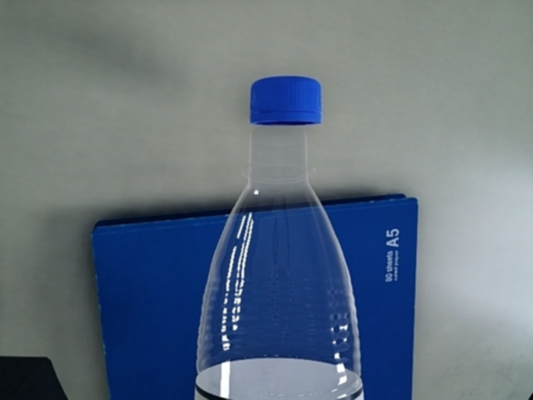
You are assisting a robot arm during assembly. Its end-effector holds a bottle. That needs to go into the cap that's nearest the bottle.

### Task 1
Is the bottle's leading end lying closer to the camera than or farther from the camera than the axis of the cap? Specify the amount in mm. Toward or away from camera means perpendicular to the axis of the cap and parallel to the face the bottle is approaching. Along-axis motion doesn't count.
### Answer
Hard to tell from this view: probably between 9.0 mm closer and 16.0 mm farther. A closer look or another angle would help.

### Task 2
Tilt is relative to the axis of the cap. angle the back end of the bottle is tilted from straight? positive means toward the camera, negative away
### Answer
+21°

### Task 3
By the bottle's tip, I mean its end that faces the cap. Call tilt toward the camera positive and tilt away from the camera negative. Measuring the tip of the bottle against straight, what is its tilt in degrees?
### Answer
-21°

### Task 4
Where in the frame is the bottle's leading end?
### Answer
(278, 136)

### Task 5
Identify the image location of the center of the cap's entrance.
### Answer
(285, 123)

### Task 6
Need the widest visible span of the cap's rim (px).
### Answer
59

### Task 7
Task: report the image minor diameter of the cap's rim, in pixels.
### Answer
4

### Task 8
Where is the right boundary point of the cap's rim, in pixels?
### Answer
(315, 123)

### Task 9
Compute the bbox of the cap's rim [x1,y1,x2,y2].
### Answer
[256, 120, 315, 125]

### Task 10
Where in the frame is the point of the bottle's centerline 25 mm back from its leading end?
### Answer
(278, 190)

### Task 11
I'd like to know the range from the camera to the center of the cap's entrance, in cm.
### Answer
15.9 cm

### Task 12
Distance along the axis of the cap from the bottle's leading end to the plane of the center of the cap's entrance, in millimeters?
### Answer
5.6 mm

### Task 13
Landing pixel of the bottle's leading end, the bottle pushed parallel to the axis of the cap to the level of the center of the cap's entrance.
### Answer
(278, 123)

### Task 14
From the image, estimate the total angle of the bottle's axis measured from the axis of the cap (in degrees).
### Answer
21
